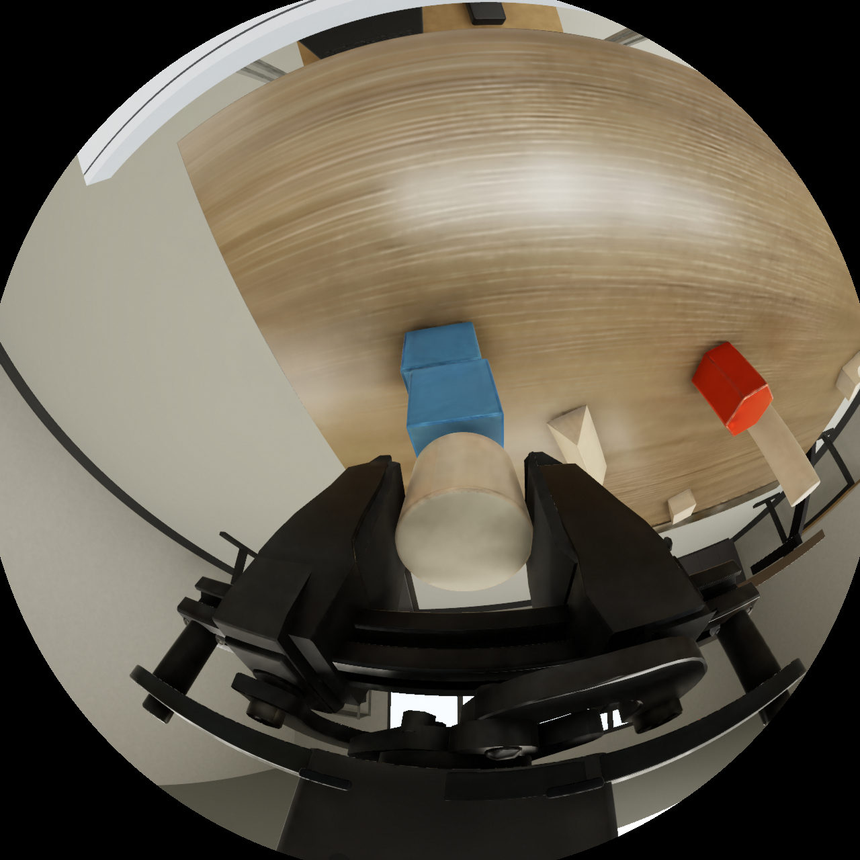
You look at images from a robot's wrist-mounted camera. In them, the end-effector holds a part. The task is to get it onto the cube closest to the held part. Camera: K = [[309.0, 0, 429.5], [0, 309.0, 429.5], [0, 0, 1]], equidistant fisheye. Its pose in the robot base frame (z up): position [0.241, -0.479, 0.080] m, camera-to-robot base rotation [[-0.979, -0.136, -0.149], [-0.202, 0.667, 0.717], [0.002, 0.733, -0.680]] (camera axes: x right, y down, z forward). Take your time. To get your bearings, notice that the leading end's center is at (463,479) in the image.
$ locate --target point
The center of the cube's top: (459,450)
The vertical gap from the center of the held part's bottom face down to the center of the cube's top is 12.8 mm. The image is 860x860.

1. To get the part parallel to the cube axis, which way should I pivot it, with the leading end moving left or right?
Left

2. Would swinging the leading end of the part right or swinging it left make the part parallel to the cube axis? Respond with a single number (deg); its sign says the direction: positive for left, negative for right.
+2

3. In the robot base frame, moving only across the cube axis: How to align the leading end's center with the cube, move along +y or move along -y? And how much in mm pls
+y, 2.6 mm

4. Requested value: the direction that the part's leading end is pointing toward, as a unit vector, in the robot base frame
[-0.19, 0.42, -0.89]

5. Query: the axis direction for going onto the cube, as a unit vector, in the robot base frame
[0.00, 0.00, -1.00]

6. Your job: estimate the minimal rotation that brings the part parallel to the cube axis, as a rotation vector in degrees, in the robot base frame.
[-25, -11, 0]

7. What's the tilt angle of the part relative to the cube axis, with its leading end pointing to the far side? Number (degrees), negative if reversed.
+27

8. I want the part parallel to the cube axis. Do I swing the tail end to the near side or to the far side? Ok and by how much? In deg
Far side, 27 degrees

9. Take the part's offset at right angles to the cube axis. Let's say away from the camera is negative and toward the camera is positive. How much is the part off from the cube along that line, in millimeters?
+2.6 mm

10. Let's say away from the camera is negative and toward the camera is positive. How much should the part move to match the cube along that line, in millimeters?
-2.6 mm
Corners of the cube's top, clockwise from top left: (404,426), (504,413), (504,470), (423,479)
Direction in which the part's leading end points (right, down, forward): [0.10, -0.35, 0.93]
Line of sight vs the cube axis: 51 degrees
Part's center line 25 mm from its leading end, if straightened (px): (470,563)
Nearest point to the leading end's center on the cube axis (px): (462,484)
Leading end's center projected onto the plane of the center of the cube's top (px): (461,445)
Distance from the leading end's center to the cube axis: 2.6 mm
